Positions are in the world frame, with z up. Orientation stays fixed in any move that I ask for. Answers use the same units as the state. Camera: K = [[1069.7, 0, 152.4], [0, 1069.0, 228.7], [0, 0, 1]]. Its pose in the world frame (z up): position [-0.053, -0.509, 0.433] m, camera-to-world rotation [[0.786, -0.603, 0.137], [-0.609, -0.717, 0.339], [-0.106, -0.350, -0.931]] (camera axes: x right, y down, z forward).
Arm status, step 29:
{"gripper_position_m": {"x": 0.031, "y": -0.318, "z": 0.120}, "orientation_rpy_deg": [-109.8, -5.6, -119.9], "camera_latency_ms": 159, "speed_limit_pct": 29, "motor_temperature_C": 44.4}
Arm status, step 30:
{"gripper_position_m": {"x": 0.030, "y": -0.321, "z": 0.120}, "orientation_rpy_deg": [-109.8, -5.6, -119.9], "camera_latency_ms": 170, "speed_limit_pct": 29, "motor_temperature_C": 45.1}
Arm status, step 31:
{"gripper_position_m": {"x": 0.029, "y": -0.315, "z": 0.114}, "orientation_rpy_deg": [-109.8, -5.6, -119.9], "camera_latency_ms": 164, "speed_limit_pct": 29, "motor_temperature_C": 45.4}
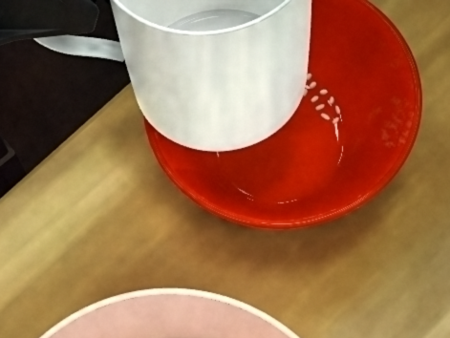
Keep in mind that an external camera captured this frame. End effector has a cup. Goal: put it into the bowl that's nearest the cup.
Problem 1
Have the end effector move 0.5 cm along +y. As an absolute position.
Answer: {"x": 0.029, "y": -0.310, "z": 0.114}
